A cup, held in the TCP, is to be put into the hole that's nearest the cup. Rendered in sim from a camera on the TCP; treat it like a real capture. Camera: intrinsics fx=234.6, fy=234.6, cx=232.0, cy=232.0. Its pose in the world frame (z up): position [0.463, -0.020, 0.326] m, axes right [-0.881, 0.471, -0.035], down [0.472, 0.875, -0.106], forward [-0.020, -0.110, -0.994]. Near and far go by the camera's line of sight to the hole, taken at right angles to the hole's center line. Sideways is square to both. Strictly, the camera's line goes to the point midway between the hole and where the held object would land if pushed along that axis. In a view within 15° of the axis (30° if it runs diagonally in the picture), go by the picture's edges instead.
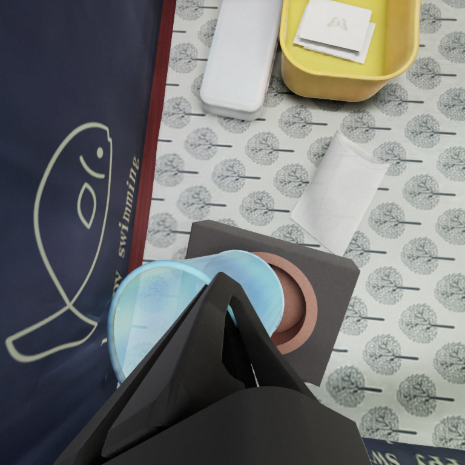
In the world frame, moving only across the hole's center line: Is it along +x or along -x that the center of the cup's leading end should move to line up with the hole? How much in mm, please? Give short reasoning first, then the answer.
Move right ≈ 22.1 mm, along [-0.51, 0.85, 0.12]
Move to the far side ≈ 6.9 mm, along [0.79, 0.52, -0.33]
x: 22.1 × -0.51 + 6.9 × 0.79 = -5.8 mm
Final answer: -x, 5.8 mm
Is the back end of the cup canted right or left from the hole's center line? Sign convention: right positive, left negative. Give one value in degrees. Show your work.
Leading end at [237, 296]
10 mm back along its center line: [232, 299]
If it were straight, that would be at [233, 301]
The difference has a component of 1.6 px left
At about 1.17 px/mm, that's 1.6 / 1.17 = 1.4 mm
Its back end leans asin(1.4 / 10) = 8° that way, so its leading end points right
Final answer: -8
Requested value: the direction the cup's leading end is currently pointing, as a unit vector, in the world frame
[-0.37, 0.07, -0.93]
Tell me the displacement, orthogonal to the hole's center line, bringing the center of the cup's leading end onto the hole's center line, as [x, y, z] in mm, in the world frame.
[-5.8, 22.4, 0.4]
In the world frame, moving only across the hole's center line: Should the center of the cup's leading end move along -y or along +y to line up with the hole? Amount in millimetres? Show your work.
Move right ≈ 22.1 mm, along [-0.51, 0.85, 0.12]
Move to the far side ≈ 6.9 mm, along [0.79, 0.52, -0.33]
y: 22.1 × 0.85 + 6.9 × 0.52 = 22.4 mm
Final answer: +y, 22.4 mm
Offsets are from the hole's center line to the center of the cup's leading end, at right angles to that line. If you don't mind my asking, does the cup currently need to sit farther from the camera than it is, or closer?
farther
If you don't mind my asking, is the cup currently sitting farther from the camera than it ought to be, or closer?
closer
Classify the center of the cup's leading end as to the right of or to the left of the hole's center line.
left
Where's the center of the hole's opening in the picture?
[260, 305]
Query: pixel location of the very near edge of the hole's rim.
[281, 268]
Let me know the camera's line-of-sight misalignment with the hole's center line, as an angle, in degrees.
27 degrees
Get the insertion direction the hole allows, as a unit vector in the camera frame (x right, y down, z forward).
[0.30, -0.13, 0.94]
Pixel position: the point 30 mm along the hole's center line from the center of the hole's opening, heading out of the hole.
[253, 319]
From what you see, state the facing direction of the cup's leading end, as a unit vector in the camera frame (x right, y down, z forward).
[0.39, -0.02, 0.92]
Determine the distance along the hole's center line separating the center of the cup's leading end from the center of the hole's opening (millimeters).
24.1 mm
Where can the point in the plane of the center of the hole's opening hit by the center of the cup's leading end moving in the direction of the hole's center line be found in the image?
[244, 287]
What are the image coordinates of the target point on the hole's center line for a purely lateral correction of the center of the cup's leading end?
[254, 316]
